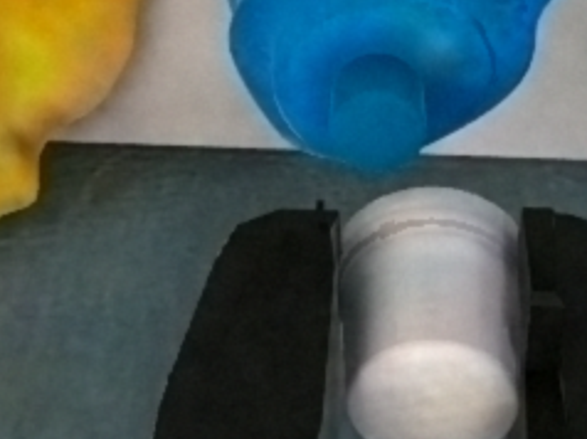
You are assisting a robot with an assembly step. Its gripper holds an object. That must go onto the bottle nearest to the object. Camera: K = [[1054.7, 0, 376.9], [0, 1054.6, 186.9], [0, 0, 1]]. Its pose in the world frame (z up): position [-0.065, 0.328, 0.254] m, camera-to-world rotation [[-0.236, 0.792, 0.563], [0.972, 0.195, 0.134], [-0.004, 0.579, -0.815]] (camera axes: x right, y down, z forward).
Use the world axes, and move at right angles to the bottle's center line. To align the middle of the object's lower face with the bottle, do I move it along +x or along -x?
+x
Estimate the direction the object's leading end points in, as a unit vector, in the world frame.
[-0.01, 0.03, -1.00]
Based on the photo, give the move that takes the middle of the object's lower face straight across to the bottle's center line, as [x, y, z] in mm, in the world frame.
[5.9, -5.7, 0.0]
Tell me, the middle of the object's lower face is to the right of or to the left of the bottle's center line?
right
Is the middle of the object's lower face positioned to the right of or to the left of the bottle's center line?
right
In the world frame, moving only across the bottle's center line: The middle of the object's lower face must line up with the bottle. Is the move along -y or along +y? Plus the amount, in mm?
6 mm -y
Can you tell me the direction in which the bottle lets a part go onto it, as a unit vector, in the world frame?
[0.00, 0.00, -1.00]
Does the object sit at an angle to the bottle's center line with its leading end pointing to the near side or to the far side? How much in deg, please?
0°
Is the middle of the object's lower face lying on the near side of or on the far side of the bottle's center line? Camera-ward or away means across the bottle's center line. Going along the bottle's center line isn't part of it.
near side
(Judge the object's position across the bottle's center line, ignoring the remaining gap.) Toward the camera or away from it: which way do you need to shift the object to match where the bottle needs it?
Away
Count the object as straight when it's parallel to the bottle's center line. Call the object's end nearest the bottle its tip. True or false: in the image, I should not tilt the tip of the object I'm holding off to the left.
False
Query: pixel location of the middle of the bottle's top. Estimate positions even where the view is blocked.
(377, 133)
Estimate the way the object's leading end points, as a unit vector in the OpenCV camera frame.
[0.03, -0.58, 0.81]
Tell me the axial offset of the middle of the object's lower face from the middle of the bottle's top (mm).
38
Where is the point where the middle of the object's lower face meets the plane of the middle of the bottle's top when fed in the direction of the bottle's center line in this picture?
(421, 110)
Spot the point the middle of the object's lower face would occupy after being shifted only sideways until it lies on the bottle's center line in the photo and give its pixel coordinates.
(376, 290)
